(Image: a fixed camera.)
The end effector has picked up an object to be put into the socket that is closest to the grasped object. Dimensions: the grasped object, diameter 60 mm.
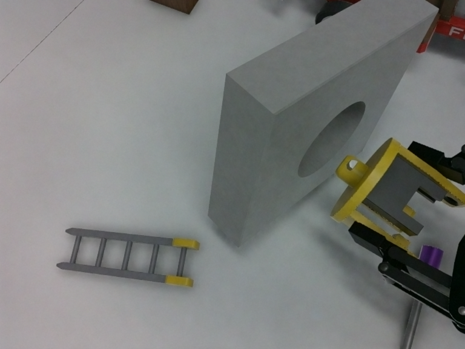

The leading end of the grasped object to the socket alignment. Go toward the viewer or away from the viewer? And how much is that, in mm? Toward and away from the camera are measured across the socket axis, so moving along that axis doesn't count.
Hard to tell from this view: probably between 3.0 mm away and 14.0 mm away. A closer look or another angle would help.

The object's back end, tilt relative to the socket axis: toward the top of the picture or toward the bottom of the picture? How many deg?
up, 4°

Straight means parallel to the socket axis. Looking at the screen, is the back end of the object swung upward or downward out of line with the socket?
upward

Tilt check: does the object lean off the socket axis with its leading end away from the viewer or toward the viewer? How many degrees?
toward, 16°

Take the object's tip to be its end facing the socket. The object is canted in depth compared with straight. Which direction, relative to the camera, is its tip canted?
Toward the camera

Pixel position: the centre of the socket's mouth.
(331, 140)

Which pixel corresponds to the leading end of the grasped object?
(341, 163)

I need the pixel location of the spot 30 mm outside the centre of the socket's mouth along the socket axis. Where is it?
(368, 171)

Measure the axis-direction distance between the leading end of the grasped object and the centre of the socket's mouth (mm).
16.8 mm
